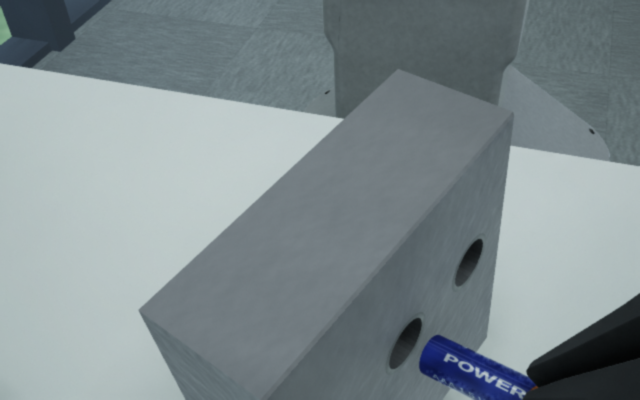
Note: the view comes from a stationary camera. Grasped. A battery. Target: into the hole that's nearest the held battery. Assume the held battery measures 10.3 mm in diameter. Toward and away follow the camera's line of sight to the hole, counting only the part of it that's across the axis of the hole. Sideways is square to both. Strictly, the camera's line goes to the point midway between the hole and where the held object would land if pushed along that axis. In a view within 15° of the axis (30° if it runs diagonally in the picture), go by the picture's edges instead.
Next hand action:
Swing the battery's rear end 4° down in the image and 11° farther from the camera, pivoting on its leading end. Shift the battery 3.4 mm farther from the camera. Then slide it straight in.
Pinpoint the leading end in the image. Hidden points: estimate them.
(428, 353)
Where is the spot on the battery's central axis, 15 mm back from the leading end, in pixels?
(482, 379)
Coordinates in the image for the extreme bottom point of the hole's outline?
(391, 369)
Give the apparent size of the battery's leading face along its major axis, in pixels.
42
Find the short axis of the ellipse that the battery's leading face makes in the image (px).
19
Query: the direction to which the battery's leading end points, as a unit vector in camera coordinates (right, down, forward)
[-0.73, -0.27, 0.63]
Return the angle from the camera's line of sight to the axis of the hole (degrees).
72
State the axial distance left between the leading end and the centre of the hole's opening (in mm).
7.3
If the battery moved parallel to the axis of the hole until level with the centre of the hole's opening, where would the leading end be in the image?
(404, 338)
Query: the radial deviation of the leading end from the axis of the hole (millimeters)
3.5
